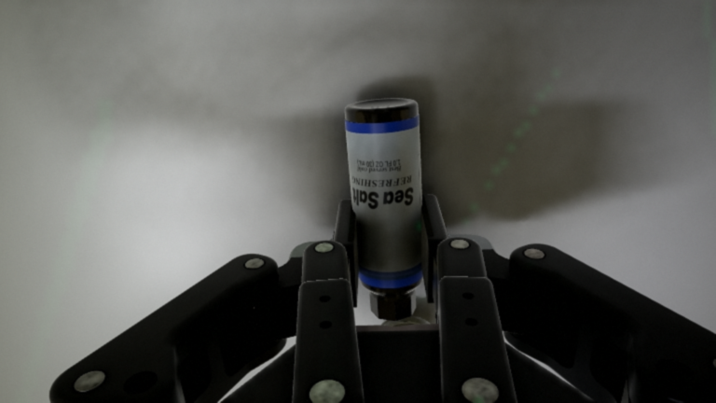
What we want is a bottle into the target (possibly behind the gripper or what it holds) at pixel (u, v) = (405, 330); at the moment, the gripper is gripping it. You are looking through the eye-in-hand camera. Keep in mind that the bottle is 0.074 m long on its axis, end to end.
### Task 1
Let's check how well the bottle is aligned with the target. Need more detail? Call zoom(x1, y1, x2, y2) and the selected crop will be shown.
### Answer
zoom(270, 130, 520, 380)
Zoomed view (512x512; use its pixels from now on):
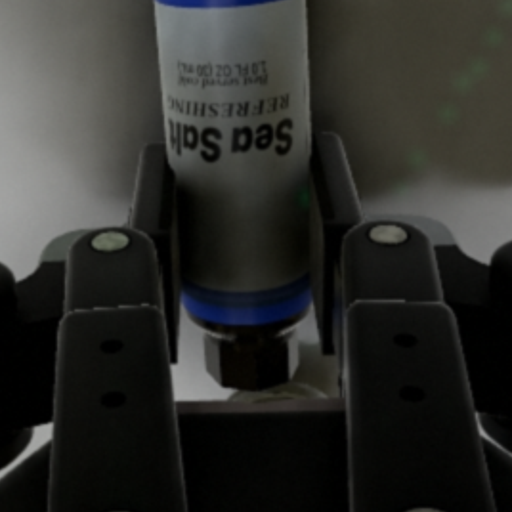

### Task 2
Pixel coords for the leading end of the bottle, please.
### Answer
[252, 366]

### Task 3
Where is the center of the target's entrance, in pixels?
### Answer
[277, 411]

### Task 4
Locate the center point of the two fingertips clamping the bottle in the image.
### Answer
[241, 186]

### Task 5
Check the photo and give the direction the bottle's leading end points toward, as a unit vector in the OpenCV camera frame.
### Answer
[0.08, 0.94, 0.33]

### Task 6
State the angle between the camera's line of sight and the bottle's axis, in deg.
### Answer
58°

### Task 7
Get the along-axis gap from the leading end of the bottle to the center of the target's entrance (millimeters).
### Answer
8.2 mm

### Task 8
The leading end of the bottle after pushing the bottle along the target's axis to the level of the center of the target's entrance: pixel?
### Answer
[254, 406]

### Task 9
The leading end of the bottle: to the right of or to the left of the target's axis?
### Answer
Left

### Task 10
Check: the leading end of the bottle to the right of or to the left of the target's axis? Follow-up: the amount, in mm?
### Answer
Left, 4.1 mm

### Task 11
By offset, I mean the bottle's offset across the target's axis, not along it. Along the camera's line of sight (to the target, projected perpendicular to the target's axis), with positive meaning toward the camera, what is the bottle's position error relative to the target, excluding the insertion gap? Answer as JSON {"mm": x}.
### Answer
{"mm": -1.8}
